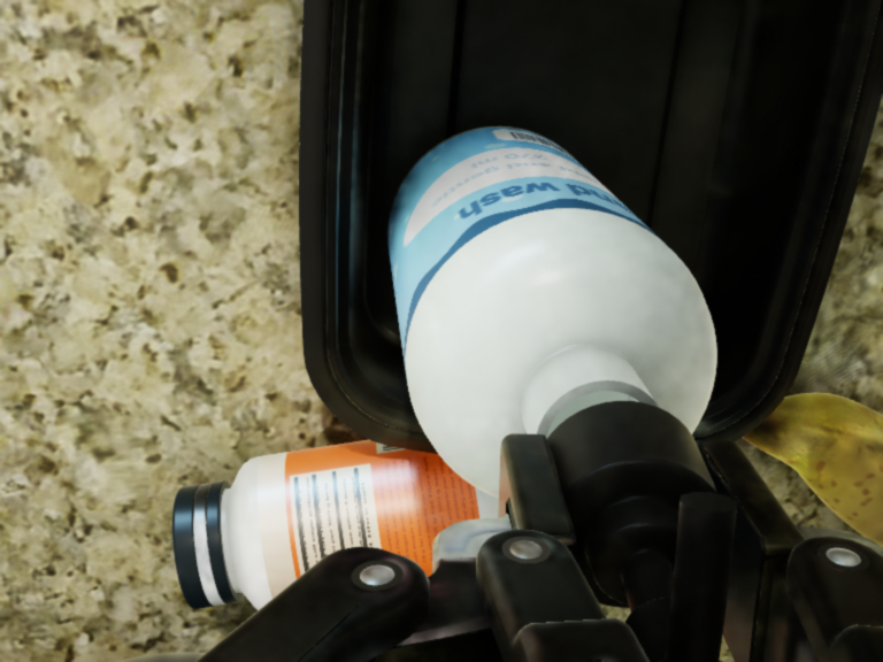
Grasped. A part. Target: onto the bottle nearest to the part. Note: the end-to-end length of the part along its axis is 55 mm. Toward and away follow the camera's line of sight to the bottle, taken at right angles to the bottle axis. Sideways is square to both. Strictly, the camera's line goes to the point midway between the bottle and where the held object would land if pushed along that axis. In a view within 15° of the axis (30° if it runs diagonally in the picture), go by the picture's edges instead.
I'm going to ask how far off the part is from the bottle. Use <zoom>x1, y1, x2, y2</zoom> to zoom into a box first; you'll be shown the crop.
<zoom>390, 242, 810, 662</zoom>
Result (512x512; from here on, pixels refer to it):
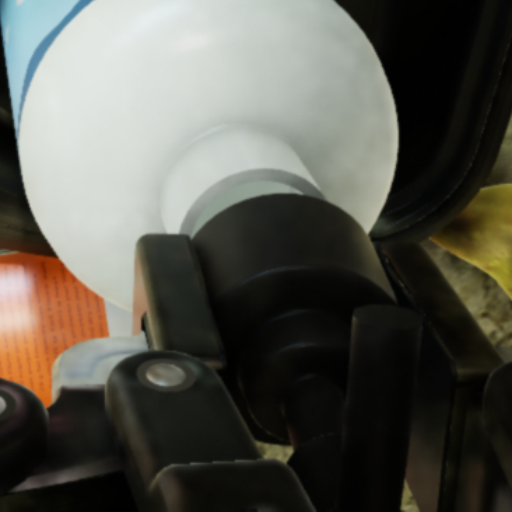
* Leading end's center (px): (276, 278)
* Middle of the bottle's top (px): (257, 243)
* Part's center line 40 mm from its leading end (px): (335, 481)
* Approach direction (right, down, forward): [-0.09, -0.35, 0.93]
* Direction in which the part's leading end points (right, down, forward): [0.00, -0.42, 0.91]
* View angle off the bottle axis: 30°
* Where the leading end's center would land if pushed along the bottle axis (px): (256, 240)

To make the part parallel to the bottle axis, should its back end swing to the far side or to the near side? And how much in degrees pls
Near side, 2°

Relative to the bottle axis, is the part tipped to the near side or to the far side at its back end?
Far side
